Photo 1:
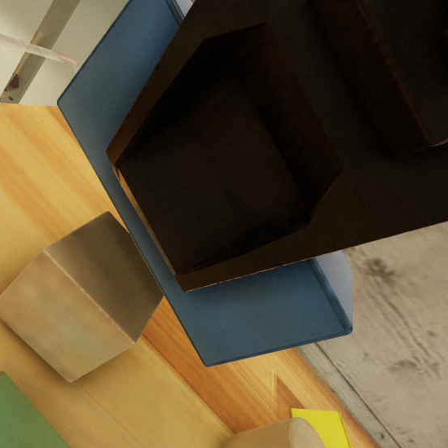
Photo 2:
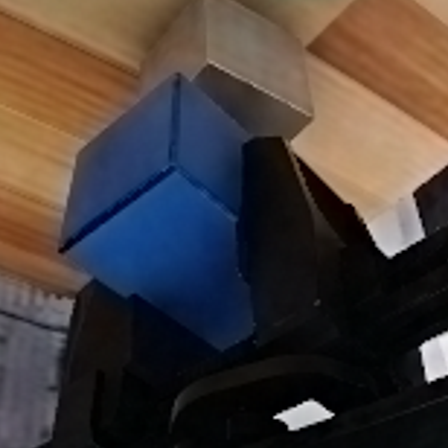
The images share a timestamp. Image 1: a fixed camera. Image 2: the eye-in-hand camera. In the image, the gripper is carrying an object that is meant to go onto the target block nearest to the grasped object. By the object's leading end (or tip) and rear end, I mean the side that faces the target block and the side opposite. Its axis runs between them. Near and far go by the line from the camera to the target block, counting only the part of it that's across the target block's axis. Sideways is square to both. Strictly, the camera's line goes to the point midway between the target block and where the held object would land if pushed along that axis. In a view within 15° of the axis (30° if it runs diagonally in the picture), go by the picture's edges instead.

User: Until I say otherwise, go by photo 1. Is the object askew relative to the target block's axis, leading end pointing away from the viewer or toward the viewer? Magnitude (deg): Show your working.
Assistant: Leading end at [166, 224]
10 mm back along its center line: [199, 203]
If it were straight, that would be at [198, 198]
The difference has a component of 1.6 px toward the viewer
At about 1.51 px/mm, that's 1.6 / 1.51 = 1.1 mm
Its rear end leans asin(1.1 / 10) = 6° that way, so its leading end points away from the viewer
Answer: Away, 6°

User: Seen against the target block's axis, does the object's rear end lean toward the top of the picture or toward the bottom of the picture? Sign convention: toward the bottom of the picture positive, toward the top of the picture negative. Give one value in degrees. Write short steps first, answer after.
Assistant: Leading end at [166, 224]
10 mm back along its center line: [199, 203]
If it were straight, that would be at [198, 198]
The difference has a component of 4.6 px toward the bottom of the picture
At about 4.59 px/mm, that's 4.6 / 4.59 = 1.0 mm
Its rear end leans asin(1.0 / 10) = 6° that way, so its leading end points toward the top of the picture
Answer: 6

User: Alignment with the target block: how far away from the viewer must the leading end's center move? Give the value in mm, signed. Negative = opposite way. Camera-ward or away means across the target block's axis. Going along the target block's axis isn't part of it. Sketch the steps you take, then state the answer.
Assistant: Photo 1: leading end at [166, 224], target block at [120, 268]
Photo 2: leading end at [228, 197], target block at [224, 131]
Let g be the gap along the axis, d the offset away from photo 1's camera, and s the offset downward in photo 1
s ≈ -1.1 mm
In photo 1 it looks 14.8 mm out along the axis: 0.78 g + 0.62 d + 0.01 s = 14.8
In photo 2 it looks 0.1 mm across the axis (right is positive): -0.66 d - 0.75 s = 0.1
Solving: g = 18.1 mm, d = 1.1 mm
Answer: -1.1

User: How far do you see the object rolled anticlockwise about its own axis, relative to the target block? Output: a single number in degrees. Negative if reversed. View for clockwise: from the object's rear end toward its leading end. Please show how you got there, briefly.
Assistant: Across its leading end, its midline runs from [103, 111] to [228, 334]
Matched to the target block, that would run from [83, 110] to [236, 318]
So it's rolled about 13° clockwise
Answer: -13
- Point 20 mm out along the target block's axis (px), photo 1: [174, 224]
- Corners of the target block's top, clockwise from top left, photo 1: [40, 247], [108, 207], [174, 281], [137, 346]
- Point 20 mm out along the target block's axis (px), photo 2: [227, 200]
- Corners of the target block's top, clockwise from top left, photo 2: [206, 59], [318, 119], [239, 192], [132, 144]
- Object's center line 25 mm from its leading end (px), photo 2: [231, 287]
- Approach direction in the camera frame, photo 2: [0.03, -0.80, 0.60]
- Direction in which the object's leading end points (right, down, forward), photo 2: [0.04, -0.70, 0.71]
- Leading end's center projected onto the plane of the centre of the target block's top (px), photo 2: [225, 136]
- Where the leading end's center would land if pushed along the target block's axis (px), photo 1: [120, 263]
